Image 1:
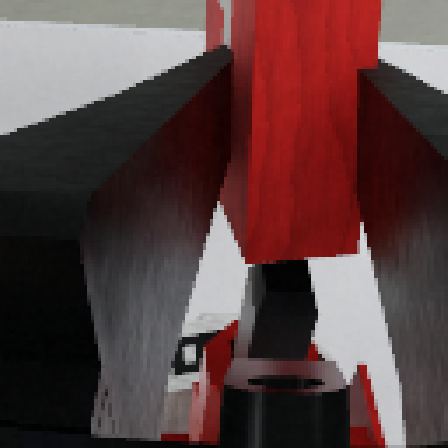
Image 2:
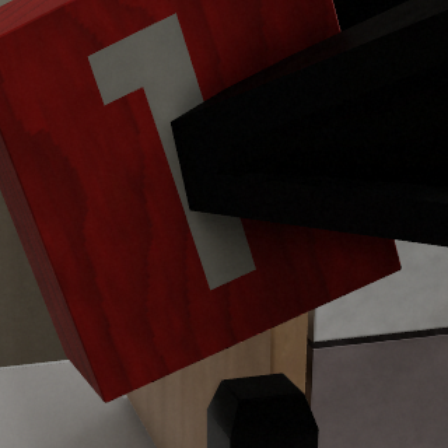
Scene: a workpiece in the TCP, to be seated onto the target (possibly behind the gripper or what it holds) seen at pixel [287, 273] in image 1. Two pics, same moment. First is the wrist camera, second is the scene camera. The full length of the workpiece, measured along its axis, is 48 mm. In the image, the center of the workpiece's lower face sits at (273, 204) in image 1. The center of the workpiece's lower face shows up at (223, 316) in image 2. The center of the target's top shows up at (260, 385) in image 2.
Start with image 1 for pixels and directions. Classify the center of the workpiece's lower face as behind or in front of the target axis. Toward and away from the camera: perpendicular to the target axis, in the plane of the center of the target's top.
behind
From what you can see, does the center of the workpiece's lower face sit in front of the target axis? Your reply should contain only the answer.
no
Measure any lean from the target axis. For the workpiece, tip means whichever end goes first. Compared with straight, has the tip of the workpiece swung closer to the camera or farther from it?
closer
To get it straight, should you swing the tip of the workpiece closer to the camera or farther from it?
farther
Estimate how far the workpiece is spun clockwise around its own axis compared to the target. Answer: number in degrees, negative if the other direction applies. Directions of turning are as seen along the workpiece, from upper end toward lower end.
-10
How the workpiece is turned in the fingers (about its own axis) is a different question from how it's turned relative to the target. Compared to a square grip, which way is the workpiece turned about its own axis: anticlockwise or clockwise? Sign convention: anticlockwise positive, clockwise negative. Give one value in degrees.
15
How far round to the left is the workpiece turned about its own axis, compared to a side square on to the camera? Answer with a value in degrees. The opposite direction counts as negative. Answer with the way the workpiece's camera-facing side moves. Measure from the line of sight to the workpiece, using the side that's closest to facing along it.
-15
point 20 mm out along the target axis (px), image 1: (305, 196)
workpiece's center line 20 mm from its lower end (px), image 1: (278, 101)
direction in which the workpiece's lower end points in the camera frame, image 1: [-0.07, 0.94, 0.33]
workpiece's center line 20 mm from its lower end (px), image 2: (178, 181)
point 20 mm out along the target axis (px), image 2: (263, 245)
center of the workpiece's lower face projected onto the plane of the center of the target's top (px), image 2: (222, 399)
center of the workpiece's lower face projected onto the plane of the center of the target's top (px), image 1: (264, 249)
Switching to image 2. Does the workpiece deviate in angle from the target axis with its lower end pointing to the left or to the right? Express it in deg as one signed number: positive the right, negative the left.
16
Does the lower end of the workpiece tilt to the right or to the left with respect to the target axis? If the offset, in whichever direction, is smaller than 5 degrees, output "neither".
right
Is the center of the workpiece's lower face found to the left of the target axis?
yes
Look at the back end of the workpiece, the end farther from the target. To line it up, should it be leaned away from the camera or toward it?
Away
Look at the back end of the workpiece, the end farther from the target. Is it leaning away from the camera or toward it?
Toward it
